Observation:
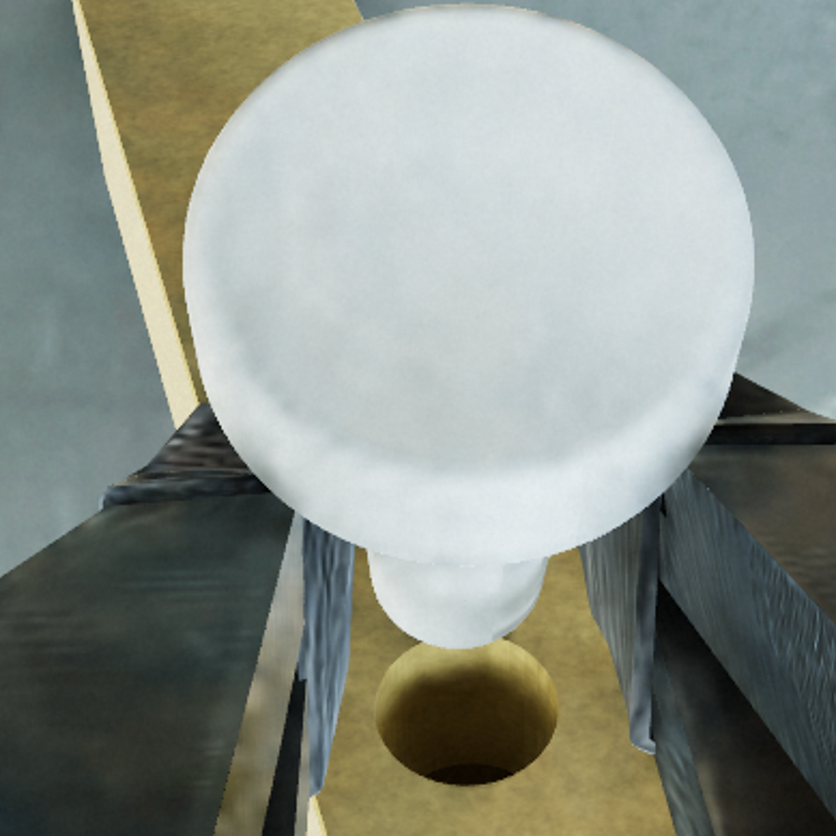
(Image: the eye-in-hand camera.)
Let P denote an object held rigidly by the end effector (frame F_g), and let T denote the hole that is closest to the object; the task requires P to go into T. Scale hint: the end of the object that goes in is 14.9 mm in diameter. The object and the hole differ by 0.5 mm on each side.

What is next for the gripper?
Tilt the object's tail end 21° away from the viewer, pivoting on its leading end. Then slide it straight in.
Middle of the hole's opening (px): (466, 706)
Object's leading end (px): (457, 565)
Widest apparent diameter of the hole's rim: 184 px
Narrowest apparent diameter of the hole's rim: 152 px
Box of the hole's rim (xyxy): [374, 633, 558, 785]
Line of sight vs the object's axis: 19°
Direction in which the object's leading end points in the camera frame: [0.03, 0.47, 0.88]
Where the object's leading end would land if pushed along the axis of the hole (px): (463, 710)
